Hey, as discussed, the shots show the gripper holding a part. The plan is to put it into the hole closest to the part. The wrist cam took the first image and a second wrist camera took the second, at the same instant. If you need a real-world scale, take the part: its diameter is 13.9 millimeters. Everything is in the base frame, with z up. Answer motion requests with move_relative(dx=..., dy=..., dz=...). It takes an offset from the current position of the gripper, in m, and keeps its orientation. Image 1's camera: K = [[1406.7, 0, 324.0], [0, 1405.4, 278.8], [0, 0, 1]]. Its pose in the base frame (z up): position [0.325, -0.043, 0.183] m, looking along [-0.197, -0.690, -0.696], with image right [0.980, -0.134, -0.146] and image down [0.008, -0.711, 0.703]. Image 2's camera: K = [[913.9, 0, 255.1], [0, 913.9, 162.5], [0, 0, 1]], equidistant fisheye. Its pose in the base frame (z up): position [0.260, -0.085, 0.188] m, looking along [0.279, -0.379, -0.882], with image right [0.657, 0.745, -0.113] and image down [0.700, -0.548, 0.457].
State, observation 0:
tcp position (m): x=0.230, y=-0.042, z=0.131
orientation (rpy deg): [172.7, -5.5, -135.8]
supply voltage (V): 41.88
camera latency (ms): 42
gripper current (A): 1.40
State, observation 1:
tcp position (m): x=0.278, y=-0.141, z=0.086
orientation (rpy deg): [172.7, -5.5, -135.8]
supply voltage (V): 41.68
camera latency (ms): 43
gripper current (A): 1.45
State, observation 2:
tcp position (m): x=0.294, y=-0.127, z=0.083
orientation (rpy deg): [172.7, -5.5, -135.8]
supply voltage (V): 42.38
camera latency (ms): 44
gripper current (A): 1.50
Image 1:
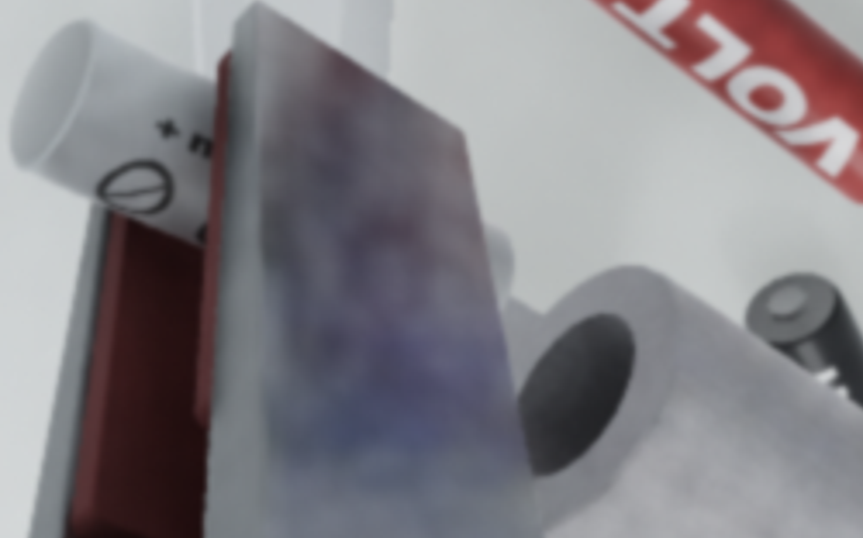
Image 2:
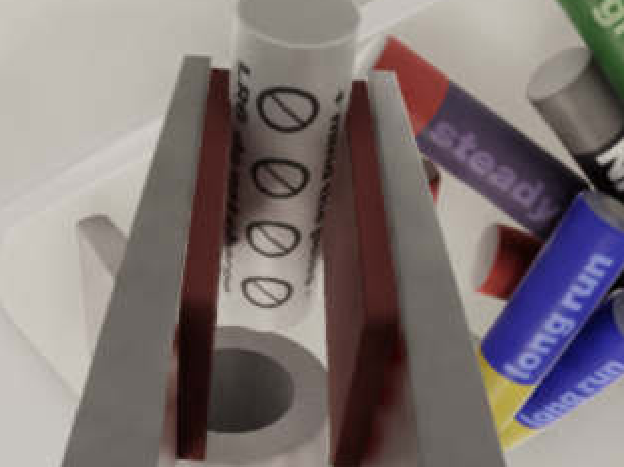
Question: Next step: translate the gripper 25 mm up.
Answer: move_relative(dx=0.000, dy=0.000, dz=0.025)
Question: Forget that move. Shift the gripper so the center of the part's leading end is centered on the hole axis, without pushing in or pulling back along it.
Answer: move_relative(dx=-0.003, dy=-0.003, dz=0.001)
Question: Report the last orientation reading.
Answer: [172.7, -5.5, -135.8]
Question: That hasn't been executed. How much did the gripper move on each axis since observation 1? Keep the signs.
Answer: x=0.016, y=0.014, z=-0.003
